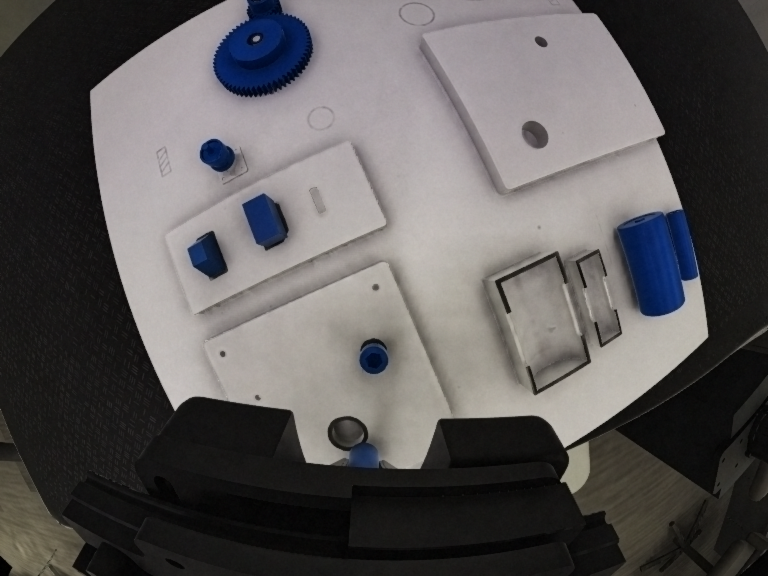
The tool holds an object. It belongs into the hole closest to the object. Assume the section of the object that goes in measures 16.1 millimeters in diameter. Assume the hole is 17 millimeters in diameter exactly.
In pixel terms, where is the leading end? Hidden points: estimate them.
(364,455)

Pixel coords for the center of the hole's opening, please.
(347,434)

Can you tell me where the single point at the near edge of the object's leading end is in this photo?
(365,442)

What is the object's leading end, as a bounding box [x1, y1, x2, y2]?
[349, 442, 379, 469]

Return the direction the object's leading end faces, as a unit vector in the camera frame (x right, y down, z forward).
[-0.04, 0.12, 0.99]

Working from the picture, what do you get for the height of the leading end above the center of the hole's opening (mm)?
5 mm

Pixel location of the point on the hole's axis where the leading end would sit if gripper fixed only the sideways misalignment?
(347,438)

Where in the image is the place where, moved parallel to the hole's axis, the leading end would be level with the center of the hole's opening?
(364,451)

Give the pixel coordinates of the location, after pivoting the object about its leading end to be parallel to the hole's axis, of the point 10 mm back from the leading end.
(363,465)

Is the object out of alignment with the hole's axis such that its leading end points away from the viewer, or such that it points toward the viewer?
Away

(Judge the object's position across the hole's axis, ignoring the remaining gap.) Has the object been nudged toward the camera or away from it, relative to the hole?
Away from it
